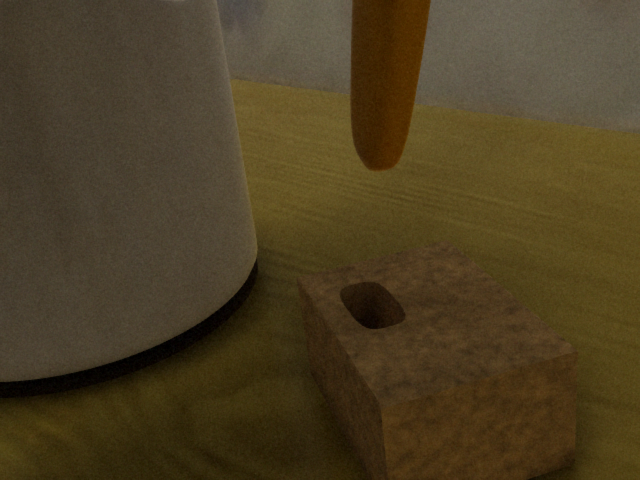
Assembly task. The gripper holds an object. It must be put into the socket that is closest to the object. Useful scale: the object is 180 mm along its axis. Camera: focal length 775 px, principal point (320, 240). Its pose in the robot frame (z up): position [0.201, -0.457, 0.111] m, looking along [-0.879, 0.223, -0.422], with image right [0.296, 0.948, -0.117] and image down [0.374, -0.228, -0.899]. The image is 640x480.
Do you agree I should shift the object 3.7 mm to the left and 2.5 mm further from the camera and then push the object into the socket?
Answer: Not yet. Swing the object's back end 10° to the left and 3° further from the camera, pivoting on its bottom. Then make that move, and slide it straight in.
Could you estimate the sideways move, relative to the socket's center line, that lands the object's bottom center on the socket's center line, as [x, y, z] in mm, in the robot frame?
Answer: [-3.6, -2.7, 0.0]
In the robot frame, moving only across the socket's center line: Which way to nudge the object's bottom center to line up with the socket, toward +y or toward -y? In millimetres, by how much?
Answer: -y, 2.7 mm
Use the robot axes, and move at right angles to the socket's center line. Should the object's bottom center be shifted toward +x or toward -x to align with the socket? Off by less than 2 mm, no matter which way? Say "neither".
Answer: -x
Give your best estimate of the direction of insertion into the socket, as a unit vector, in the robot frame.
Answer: [0.00, 0.00, -1.00]
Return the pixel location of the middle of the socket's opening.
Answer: (371, 304)
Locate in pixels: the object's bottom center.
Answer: (374, 166)
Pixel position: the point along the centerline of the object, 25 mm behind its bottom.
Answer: (385, 49)
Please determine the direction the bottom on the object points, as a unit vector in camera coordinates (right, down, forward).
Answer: [-0.05, 0.88, 0.47]
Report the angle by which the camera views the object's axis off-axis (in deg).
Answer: 68°
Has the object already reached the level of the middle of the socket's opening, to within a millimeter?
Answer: No
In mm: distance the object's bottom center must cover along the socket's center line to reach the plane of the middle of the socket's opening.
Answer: 35.2 mm
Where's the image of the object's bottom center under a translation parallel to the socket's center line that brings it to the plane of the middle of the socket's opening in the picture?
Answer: (387, 308)
